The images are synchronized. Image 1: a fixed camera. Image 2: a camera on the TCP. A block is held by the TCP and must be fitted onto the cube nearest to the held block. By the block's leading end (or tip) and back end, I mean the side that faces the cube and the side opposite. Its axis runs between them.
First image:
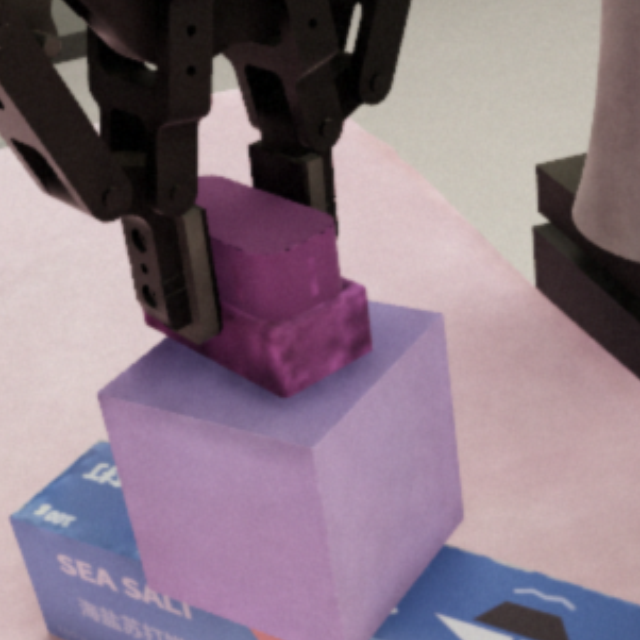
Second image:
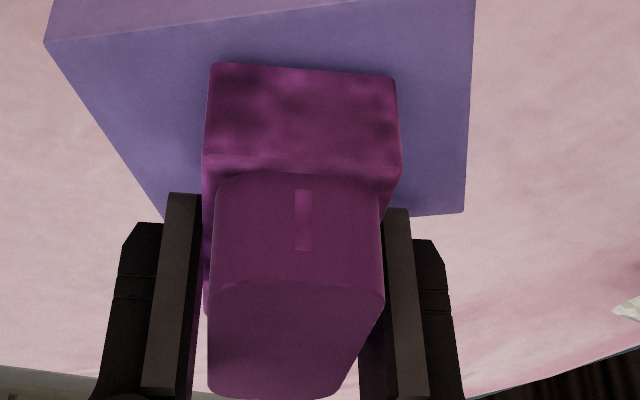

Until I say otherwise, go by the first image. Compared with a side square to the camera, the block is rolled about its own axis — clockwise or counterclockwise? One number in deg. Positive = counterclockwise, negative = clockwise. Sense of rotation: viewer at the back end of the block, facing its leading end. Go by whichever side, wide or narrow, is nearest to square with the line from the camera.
35
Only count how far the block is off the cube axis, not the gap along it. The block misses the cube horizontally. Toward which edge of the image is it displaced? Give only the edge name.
left
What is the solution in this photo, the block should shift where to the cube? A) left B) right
B
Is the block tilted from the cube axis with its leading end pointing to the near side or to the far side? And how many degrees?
Far side, 1°
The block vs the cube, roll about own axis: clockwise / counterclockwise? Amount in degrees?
Clockwise, 17°
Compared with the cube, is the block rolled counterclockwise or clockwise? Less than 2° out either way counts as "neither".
Clockwise
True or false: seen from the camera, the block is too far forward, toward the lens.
False
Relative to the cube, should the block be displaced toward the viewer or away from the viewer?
Toward the viewer
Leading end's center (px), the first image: (253, 335)
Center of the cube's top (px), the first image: (271, 351)
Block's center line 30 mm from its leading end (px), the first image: (237, 236)
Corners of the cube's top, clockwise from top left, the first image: (91, 392), (239, 276), (450, 310), (312, 448)
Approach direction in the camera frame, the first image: [0.19, 0.87, 0.46]
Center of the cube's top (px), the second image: (288, 145)
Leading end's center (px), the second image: (286, 175)
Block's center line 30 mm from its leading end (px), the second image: (284, 314)
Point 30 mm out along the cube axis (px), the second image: (285, 287)
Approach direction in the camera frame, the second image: [-0.01, -0.86, 0.51]
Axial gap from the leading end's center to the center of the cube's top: 3 mm
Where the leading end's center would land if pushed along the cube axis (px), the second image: (286, 163)
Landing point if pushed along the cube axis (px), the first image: (255, 344)
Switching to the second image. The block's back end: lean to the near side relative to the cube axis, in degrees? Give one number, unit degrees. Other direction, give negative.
2
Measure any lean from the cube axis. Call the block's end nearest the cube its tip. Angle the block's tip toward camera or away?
toward
